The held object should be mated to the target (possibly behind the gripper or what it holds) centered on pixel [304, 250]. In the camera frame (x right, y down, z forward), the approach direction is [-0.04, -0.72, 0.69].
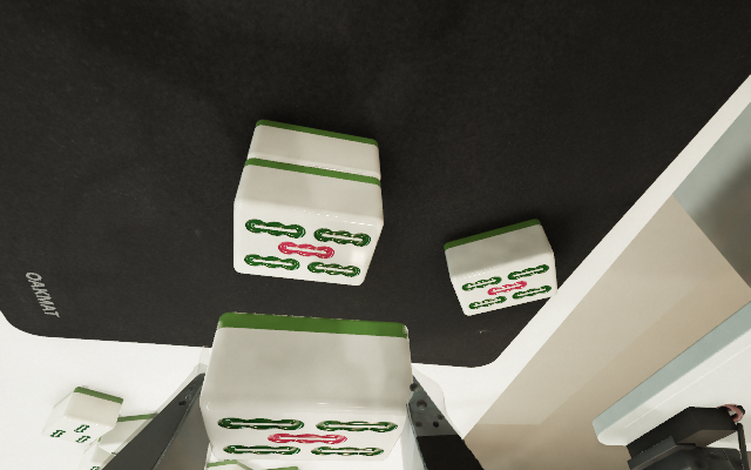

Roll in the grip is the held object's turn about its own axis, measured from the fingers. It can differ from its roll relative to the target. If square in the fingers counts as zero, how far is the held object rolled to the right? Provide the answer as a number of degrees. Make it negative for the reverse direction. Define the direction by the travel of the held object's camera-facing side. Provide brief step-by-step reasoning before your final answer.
Across its leading end, its midline runs from (224, 346) to (395, 355)
Square in the fingers, that would run from (226, 353) to (396, 349)
So it's rolled about 8° to the right
=> 8
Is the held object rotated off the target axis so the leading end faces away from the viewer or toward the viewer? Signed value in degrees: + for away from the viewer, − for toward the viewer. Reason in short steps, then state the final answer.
Leading end at (312, 351)
20 mm back along its center line: (307, 430)
If it were straight, that would be at (307, 431)
The difference has a component of 0.3 px toward the viewer
At about 1.62 px/mm, that's 0.3 / 1.62 = 0.2 mm
Its rear end leans asin(0.2 / 20) = 1° that way, so its leading end points away from the viewer
=> 1
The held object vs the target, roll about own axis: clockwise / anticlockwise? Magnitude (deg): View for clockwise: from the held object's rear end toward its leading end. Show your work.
Across its leading end, its midline runs from (224, 346) to (395, 355)
Matched to the target, that would run from (224, 343) to (393, 358)
So it's rolled about 4° anticlockwise
=> 4° anticlockwise
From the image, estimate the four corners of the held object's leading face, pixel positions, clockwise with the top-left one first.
(219, 308), (409, 321), (383, 383), (228, 377)
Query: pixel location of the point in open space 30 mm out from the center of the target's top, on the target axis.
(296, 334)
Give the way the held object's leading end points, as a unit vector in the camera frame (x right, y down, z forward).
[-0.04, -0.72, 0.70]
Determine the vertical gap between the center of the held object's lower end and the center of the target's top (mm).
34.9
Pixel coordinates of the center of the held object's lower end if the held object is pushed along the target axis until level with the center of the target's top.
(318, 250)
